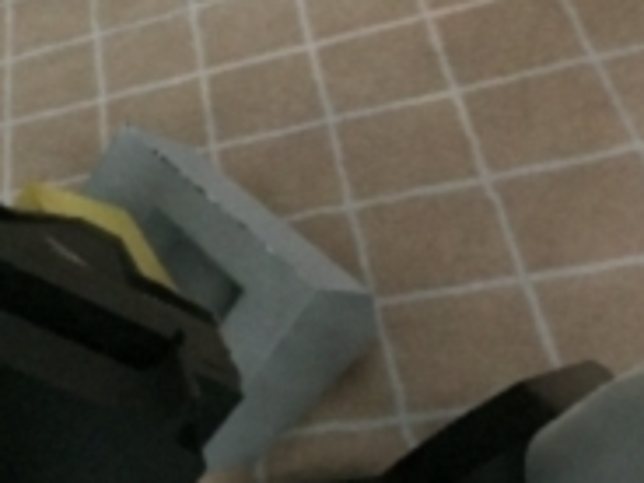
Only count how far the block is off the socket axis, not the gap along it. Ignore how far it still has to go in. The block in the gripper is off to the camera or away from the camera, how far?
Away from the camera, 6.2 mm.

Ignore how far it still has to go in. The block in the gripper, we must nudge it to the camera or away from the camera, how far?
To the camera, 6.2 mm.

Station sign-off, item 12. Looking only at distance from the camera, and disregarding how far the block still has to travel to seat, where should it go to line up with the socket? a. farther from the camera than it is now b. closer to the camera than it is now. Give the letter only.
b

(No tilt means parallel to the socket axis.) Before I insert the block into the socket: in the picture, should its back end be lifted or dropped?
Dropped

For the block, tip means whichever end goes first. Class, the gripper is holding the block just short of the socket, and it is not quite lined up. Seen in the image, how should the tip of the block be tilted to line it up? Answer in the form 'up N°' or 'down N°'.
up 10°

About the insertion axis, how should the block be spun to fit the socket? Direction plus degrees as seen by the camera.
CCW 3°

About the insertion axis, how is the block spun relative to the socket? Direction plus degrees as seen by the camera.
CW 3°

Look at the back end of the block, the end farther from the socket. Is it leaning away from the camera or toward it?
Away
